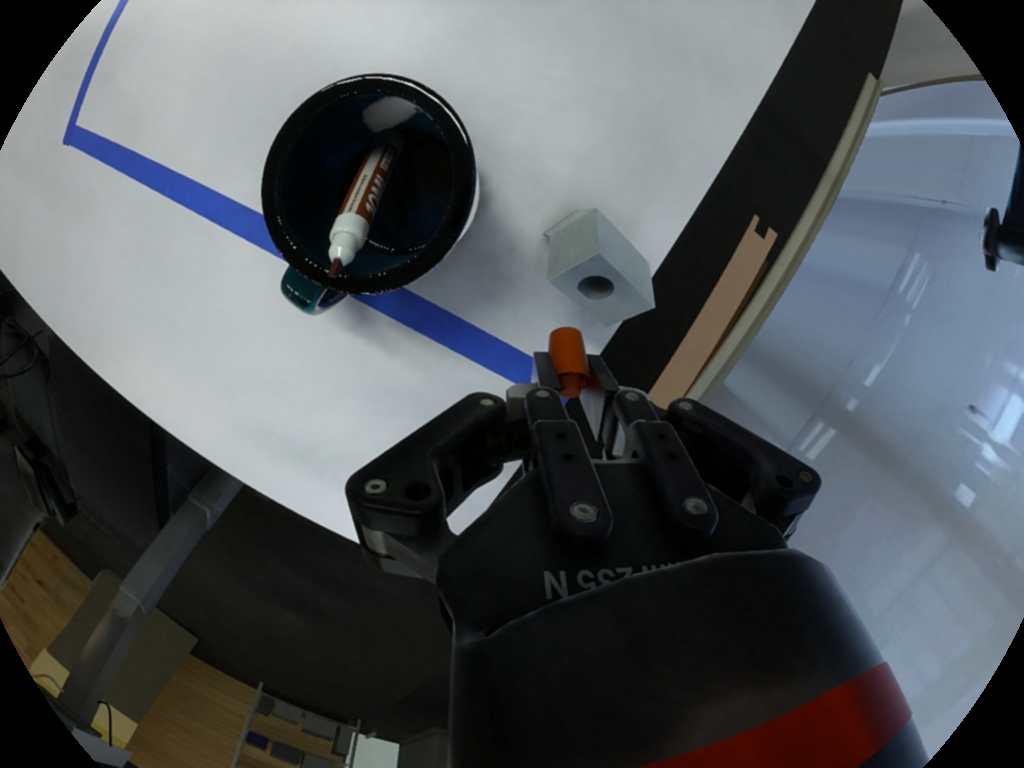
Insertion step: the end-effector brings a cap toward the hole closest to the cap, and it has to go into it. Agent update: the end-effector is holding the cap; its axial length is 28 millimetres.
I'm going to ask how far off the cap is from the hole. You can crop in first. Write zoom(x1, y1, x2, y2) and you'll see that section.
zoom(460, 230, 670, 440)
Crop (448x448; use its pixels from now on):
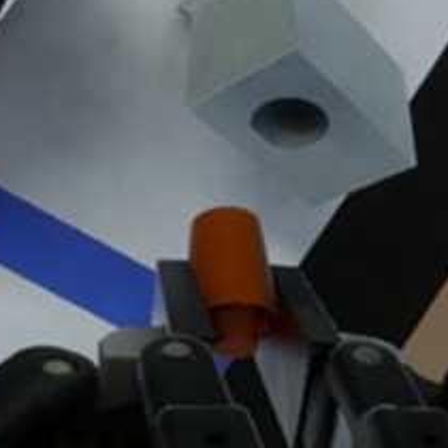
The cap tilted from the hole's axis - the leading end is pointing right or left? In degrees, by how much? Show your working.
Leading end at (224, 226)
20 mm back along its center line: (231, 311)
If it were straight, that would be at (220, 310)
The difference has a component of 11.2 px right
At about 5.06 px/mm, that's 11.2 / 5.06 = 2.2 mm
Its rear end leans asin(2.2 / 20) = 6° that way, so its leading end points left
So: Left, 6 degrees
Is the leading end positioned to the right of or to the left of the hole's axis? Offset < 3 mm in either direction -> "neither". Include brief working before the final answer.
Leading end at (224, 226), hole at (289, 124)
Gap along the axis ≈ 33.2 mm
Pushed straight in, it lands at (229, 107)
Its miss has a component of 60.4 px left
Scale that way ≈ 4.27 px/mm
Offset = 60.4 / 4.27 = 14.1 mm
So: Left
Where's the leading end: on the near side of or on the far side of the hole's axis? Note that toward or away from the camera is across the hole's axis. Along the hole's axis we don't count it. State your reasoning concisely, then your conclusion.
Leading end at (224, 226), hole at (289, 124)
Gap along the axis ≈ 33.2 mm
Pushed straight in, it lands at (229, 107)
Its miss has a component of 15.3 px to the near side
Scale that way ≈ 2.81 px/mm
Offset = 15.3 / 2.81 = 5.4 mm
So: Near side
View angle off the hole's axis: 49 degrees
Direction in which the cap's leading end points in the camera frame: [0.00, -0.89, 0.45]
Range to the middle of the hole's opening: 19.8 cm
